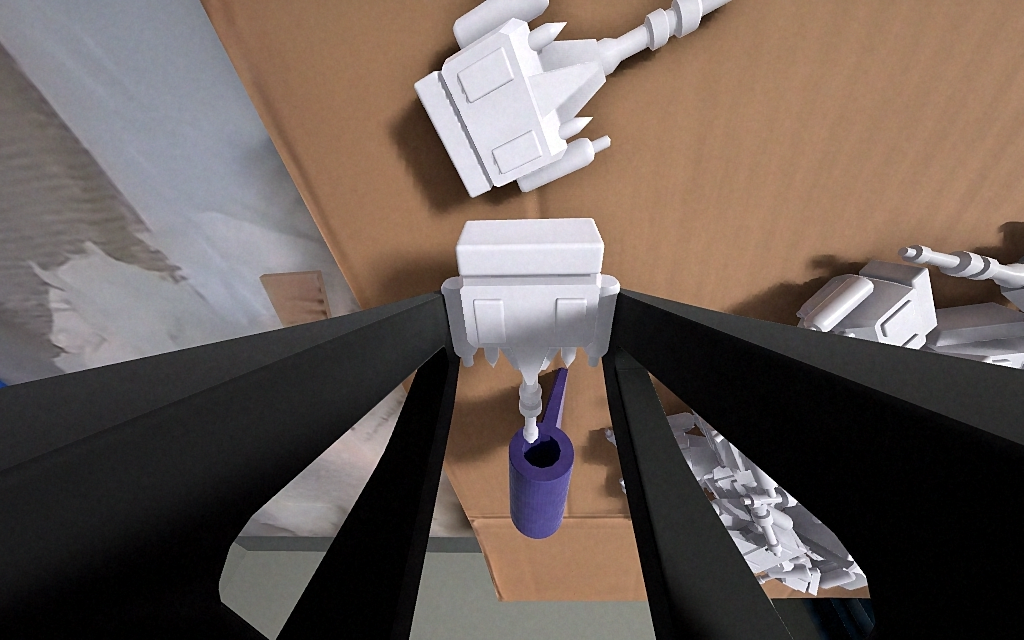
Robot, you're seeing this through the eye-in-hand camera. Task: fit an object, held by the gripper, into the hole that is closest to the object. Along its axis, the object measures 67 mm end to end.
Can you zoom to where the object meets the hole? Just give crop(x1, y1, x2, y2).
crop(480, 370, 600, 490)
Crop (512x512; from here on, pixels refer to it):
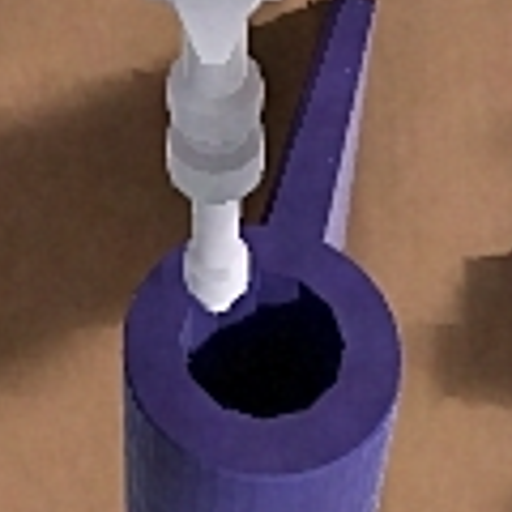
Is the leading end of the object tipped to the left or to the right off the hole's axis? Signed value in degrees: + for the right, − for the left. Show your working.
Leading end at [216, 298]
20 mm back along its center line: [215, 107]
If it were straight, that would be at [225, 109]
The difference has a component of 10.8 px to the left
At about 16.25 px/mm, that's 10.8 / 16.25 = 0.7 mm
Its back end leans asin(0.7 / 20) = 2° that way, so its leading end points to the right
=> 2
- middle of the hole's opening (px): [262, 340]
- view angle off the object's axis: 34°
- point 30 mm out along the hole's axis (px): [285, 52]
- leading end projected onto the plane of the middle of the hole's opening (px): [215, 333]
